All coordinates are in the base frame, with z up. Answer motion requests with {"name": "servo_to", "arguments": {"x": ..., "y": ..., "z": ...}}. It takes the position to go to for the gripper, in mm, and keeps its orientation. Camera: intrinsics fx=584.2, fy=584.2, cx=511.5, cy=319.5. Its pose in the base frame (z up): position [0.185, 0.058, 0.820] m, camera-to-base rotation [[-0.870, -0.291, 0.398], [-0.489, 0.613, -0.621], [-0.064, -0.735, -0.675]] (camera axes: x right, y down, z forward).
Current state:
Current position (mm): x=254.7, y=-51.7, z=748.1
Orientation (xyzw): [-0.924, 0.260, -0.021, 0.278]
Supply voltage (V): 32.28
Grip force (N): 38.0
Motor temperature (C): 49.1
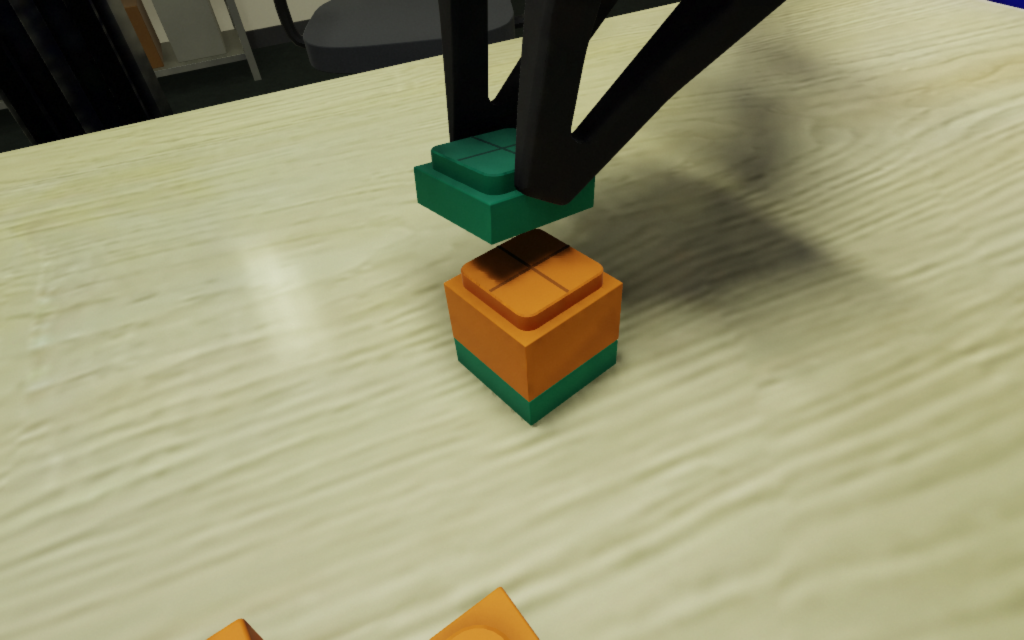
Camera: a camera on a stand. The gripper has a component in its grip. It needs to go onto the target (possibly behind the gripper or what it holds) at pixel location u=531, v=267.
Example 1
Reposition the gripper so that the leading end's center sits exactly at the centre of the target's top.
{"name": "servo_to", "arguments": {"x": 242.4, "y": -42.1, "z": 739.1}}
